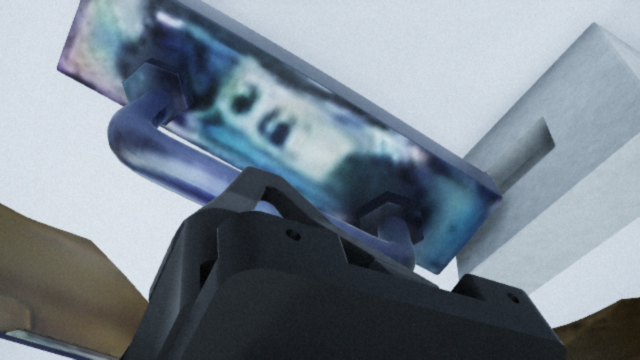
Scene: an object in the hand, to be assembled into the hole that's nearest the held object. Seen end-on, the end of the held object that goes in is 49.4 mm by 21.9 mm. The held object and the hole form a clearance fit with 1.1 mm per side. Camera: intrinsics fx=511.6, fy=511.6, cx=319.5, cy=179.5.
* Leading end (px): [467, 227]
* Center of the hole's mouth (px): [507, 169]
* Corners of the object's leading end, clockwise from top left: [493, 177], [505, 198], [440, 277], [434, 252]
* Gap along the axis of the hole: 2.8 mm
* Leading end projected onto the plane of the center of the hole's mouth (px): [471, 230]
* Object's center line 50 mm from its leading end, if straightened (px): [376, 181]
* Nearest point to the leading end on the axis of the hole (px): [503, 166]

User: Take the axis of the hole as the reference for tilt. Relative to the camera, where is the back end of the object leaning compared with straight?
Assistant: Away from the camera

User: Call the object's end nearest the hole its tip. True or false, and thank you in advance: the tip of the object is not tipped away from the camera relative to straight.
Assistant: True

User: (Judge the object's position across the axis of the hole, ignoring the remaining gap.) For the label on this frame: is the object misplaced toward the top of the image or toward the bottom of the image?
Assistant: Bottom

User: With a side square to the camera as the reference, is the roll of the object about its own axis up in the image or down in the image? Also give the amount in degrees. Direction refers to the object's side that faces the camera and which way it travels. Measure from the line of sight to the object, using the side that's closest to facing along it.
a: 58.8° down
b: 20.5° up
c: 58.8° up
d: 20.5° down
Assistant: d

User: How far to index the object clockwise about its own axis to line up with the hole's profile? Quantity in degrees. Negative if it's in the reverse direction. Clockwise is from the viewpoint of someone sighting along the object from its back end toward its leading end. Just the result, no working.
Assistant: +13.4

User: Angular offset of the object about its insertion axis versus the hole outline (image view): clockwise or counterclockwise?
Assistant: counterclockwise

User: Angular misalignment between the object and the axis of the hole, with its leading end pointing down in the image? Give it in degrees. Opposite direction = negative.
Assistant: +1.4

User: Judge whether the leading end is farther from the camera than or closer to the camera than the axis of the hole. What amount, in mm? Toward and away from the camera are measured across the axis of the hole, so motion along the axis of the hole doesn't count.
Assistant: Farther, 0.5 mm
